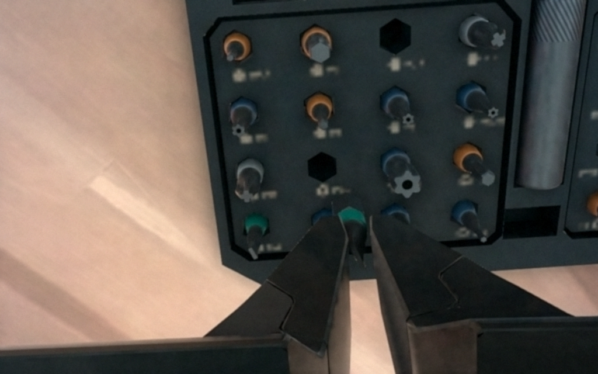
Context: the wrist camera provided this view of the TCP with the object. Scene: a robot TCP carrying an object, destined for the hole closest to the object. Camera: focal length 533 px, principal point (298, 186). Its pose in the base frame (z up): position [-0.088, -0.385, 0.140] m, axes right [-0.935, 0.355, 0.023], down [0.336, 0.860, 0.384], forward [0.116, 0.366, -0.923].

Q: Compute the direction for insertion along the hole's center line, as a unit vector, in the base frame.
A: [0.00, 0.00, -1.00]

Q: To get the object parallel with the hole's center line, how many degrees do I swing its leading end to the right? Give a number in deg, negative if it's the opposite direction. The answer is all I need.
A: 0
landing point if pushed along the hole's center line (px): (340, 183)
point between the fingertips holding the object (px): (352, 246)
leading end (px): (346, 206)

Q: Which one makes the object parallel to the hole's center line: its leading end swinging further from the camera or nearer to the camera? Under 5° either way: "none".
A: none

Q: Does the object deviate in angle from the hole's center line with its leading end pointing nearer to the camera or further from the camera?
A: further

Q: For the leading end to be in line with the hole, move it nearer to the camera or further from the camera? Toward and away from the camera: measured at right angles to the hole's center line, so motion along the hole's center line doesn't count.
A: nearer

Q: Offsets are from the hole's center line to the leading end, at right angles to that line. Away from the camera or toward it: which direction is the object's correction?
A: Toward the camera.
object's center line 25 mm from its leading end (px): (357, 255)

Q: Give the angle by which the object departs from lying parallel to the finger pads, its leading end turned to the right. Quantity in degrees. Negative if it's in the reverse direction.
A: -1
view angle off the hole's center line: 21°

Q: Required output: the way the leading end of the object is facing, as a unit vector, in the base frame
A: [0.00, 0.07, -1.00]

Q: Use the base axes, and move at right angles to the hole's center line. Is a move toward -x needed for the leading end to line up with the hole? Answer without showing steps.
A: no
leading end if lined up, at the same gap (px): (326, 188)
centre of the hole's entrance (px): (322, 167)
